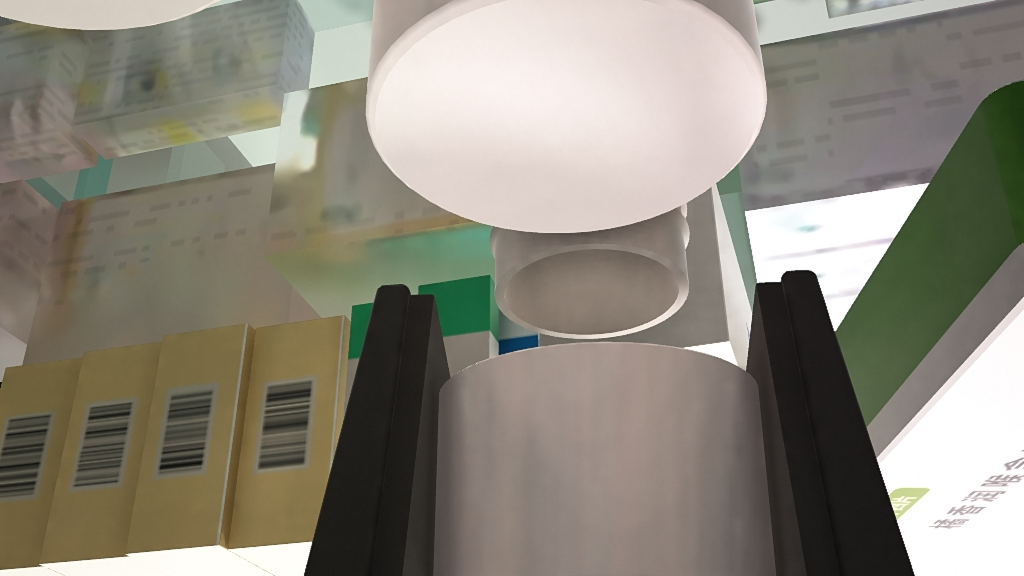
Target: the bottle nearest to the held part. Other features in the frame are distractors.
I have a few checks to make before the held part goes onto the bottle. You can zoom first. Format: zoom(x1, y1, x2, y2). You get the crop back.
zoom(370, 6, 940, 576)
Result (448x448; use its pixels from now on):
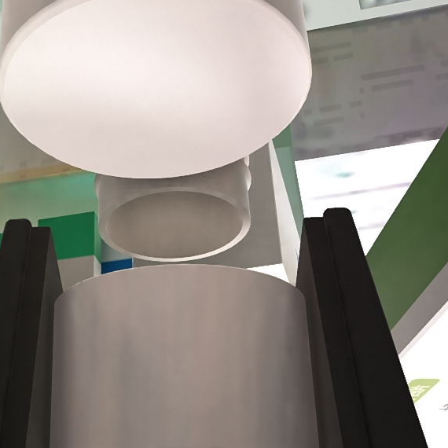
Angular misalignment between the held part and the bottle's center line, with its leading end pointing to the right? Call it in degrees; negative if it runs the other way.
+0.9
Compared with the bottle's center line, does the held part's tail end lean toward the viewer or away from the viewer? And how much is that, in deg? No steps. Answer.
Away, 5.3°
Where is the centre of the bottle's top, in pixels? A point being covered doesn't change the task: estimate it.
[174, 227]
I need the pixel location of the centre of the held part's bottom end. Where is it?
[178, 308]
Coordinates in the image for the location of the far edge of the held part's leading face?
[180, 343]
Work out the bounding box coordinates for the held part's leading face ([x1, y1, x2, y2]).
[54, 262, 305, 343]
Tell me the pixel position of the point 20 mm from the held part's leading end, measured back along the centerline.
[182, 433]
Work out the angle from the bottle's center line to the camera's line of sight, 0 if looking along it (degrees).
60.7°
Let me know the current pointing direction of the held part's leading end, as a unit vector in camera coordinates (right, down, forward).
[0.00, -0.91, 0.41]
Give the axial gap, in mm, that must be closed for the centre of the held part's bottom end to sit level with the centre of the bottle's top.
15.3 mm
